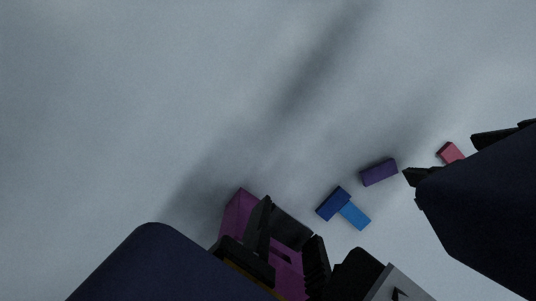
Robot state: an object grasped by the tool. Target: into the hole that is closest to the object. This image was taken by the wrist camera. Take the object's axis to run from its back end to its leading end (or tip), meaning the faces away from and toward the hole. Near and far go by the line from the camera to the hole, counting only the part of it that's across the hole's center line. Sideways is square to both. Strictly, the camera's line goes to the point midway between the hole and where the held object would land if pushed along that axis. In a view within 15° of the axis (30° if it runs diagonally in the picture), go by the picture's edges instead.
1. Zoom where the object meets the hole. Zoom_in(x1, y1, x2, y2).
zoom_in(190, 191, 300, 301)
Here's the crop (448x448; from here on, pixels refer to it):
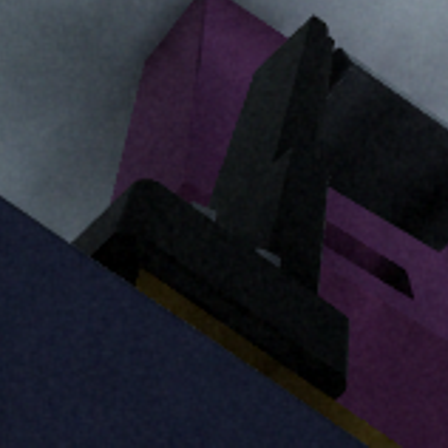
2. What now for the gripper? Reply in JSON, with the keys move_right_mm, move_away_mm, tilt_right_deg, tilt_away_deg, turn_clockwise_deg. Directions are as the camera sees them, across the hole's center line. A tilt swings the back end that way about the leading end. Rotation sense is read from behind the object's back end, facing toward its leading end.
{"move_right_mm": -0.3, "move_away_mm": 15.1, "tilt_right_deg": 1, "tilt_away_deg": -9, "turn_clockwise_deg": 13}
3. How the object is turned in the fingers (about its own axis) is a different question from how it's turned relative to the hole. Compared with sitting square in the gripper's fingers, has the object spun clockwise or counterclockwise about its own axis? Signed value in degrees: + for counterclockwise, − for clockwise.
15.4
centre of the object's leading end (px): (356, 197)
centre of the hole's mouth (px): (324, 231)
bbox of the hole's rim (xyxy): [233, 161, 415, 301]
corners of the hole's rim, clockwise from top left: (233, 161), (406, 270), (415, 301), (233, 188)
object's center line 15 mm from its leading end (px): (409, 130)
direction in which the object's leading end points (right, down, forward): [-0.64, 0.77, -0.04]
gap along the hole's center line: 16.2 mm
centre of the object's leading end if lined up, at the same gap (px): (375, 171)
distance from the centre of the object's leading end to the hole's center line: 15.1 mm
